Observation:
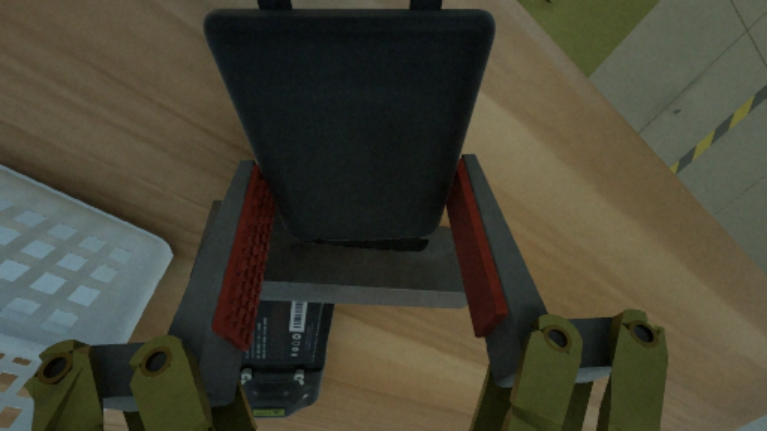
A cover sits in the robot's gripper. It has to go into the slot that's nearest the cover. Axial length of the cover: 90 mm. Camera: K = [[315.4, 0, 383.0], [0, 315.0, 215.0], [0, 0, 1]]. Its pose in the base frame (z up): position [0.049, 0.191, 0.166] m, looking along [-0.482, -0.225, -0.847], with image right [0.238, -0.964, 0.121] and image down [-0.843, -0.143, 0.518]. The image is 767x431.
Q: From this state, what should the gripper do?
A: Swing the cover's tail end 15° to the right, pivoting on its leading end. Shift the cover 0.5 mm to the right and 3.6 mm away from the viewer. Then slide it straight in.
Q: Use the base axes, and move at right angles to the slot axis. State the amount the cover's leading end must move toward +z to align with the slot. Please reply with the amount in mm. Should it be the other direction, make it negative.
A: -2.9
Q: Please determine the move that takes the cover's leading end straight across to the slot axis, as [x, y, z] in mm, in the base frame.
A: [1.5, -1.8, -2.9]
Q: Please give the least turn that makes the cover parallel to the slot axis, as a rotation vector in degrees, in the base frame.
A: [6, -3, -13]
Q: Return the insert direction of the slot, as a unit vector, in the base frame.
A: [-0.89, 0.00, -0.45]
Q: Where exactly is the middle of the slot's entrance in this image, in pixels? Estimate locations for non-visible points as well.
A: [362, 240]
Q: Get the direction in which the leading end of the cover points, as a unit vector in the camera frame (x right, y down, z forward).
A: [-0.02, 0.59, 0.81]
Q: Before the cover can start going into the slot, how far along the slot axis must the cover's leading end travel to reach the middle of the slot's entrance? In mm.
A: 10.1 mm
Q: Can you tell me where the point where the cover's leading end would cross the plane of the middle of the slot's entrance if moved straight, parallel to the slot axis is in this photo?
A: [359, 246]
